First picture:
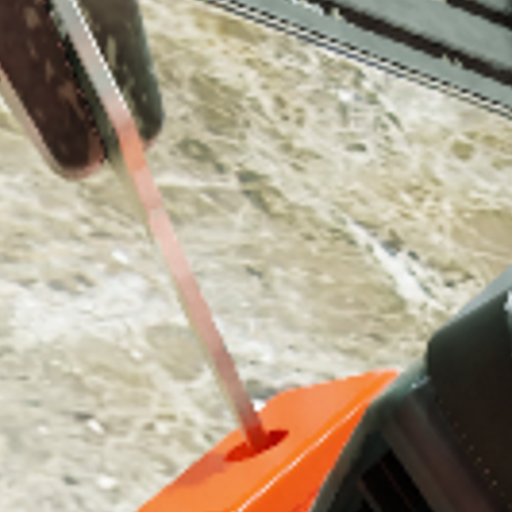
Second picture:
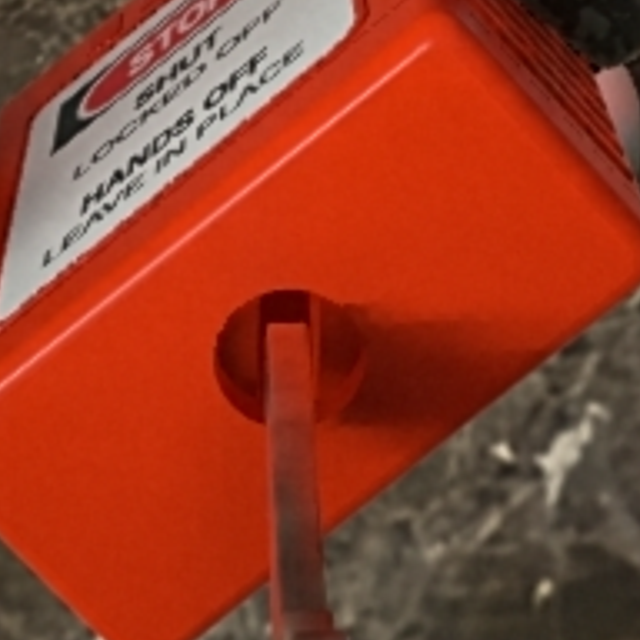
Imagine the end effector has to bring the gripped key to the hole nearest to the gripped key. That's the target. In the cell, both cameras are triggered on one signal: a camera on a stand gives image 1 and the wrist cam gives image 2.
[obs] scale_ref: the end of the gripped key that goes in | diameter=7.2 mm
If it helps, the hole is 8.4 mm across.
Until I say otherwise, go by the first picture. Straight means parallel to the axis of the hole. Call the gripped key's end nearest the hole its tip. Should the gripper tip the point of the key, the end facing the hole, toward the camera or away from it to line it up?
Away from it

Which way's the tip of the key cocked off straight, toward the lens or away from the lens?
Toward
